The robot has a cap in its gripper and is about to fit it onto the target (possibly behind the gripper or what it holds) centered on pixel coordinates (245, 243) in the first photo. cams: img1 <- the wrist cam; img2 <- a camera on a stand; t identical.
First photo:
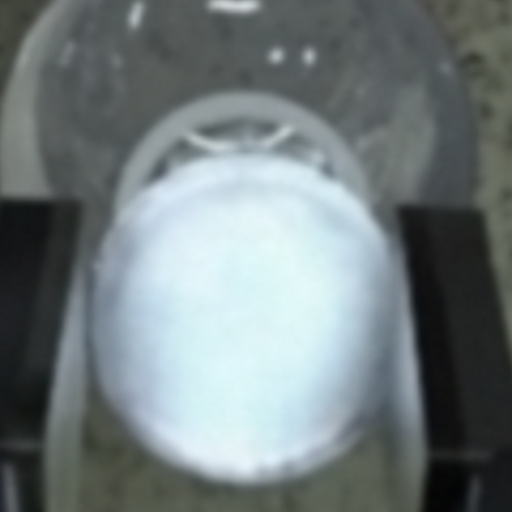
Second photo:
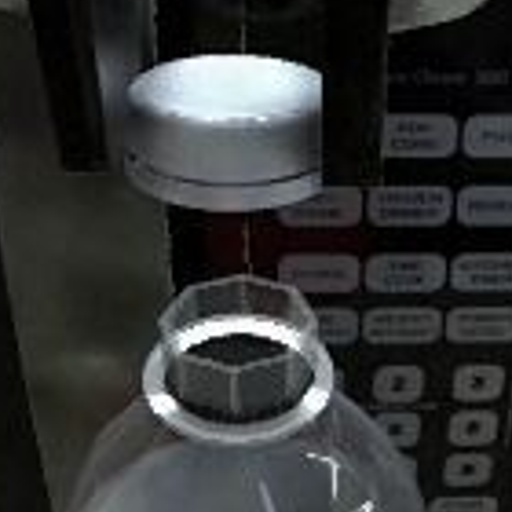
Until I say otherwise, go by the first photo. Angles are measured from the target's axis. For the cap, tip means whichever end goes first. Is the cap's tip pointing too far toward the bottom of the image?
Yes
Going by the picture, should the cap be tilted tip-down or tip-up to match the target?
tip-up
